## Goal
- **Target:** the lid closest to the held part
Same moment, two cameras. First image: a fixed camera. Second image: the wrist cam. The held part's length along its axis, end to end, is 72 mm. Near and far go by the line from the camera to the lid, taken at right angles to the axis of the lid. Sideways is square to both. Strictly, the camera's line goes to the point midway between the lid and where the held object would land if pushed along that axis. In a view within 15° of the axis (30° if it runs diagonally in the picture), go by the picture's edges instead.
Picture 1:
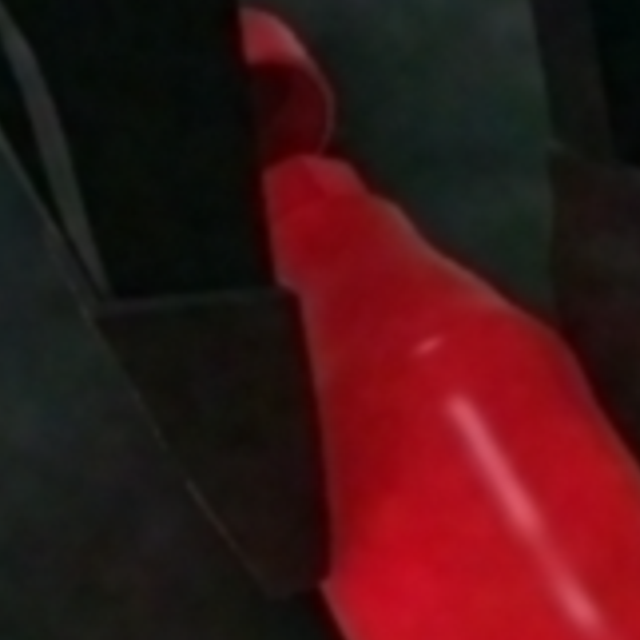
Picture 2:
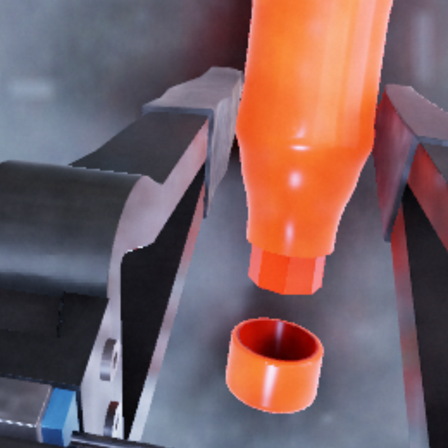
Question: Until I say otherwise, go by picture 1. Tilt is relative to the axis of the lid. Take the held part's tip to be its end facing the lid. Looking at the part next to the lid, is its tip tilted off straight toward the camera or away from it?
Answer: Its tip is tilted off toward the camera.

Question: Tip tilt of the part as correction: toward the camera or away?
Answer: As correction, the tip should be tilted 2° away from the camera.

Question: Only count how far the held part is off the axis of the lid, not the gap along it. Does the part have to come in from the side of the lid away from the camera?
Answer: Yes

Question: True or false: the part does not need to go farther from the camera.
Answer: True

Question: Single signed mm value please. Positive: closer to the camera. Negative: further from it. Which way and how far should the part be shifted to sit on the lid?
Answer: 2.1
